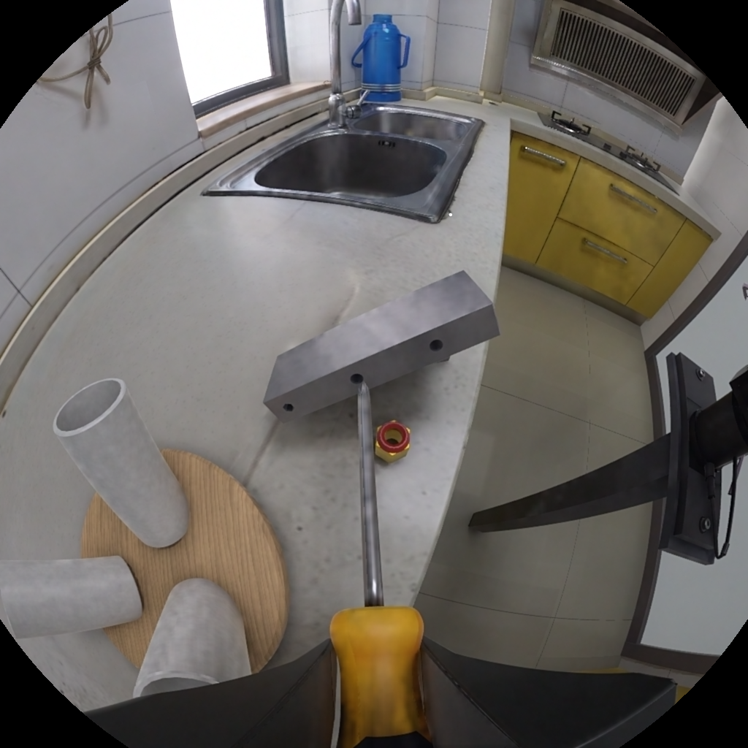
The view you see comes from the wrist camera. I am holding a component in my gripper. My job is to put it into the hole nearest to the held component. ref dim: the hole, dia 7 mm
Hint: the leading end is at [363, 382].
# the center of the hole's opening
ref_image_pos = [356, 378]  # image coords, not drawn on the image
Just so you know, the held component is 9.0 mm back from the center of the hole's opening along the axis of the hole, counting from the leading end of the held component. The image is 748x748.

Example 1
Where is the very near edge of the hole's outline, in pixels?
[356, 373]
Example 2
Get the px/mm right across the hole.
1.9
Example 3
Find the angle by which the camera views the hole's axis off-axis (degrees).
39
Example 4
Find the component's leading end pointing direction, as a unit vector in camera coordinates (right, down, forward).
[-0.05, -0.63, 0.78]
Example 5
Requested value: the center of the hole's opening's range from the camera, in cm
16.1 cm
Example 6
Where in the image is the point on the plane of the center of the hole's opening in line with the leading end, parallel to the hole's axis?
[362, 371]
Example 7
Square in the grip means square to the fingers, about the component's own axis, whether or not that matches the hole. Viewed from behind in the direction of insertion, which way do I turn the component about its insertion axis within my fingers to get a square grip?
Clockwise
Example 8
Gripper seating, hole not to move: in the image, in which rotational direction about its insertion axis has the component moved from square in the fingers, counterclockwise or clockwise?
Counterclockwise
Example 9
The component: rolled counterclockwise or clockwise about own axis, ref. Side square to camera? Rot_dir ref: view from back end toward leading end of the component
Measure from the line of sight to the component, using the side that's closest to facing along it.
Counterclockwise
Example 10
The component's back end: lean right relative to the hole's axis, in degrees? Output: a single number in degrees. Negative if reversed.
0
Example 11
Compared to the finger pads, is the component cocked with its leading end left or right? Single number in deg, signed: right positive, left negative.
0
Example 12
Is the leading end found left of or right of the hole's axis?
Right
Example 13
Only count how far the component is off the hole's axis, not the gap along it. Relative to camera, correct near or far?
Far
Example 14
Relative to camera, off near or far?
Near
